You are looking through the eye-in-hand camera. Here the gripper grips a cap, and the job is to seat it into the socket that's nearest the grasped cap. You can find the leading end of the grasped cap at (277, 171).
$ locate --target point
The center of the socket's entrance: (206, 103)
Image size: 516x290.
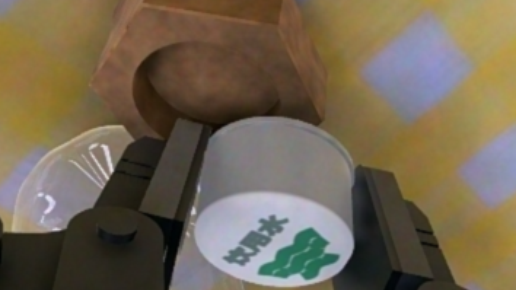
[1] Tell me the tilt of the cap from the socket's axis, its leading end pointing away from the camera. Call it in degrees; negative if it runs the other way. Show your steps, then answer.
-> If it were straight, the cap would be seen about 49° from end-on
It's seen about 50° from end-on
Its tail end leans 50 - 49 = 1° farther from the camera, so its leading end points closer to the camera
Answer: -1
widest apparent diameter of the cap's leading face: 155 px
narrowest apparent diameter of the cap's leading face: 100 px
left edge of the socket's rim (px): (131, 88)
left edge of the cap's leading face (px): (200, 156)
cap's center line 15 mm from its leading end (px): (269, 232)
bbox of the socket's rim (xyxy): [132, 41, 280, 155]
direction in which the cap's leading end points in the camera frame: [0.09, -0.77, 0.63]
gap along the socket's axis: 15.4 mm
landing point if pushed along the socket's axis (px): (283, 119)
